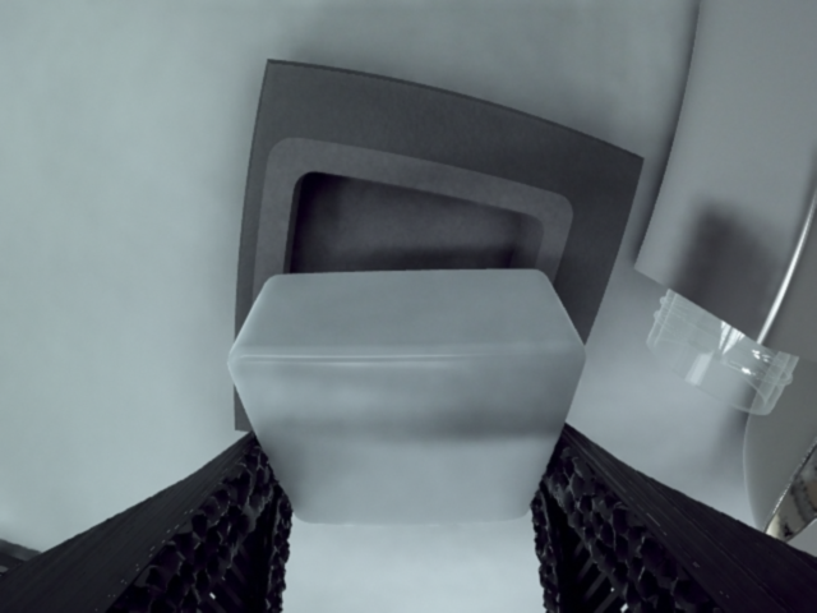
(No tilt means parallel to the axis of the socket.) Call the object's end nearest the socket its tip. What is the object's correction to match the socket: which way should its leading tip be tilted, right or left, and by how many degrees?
Left, 9 degrees
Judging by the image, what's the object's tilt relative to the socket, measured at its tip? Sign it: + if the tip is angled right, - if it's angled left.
9°
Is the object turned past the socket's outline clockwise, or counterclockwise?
counterclockwise
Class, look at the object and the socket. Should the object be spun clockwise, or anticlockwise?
clockwise
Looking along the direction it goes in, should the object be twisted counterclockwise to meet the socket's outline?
No.
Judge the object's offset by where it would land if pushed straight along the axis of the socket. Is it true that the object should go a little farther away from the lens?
No
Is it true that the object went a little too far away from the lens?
Yes
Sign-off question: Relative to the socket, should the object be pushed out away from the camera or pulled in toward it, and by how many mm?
In toward the camera, 13 mm
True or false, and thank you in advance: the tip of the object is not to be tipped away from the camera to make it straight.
False
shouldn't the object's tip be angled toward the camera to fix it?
no
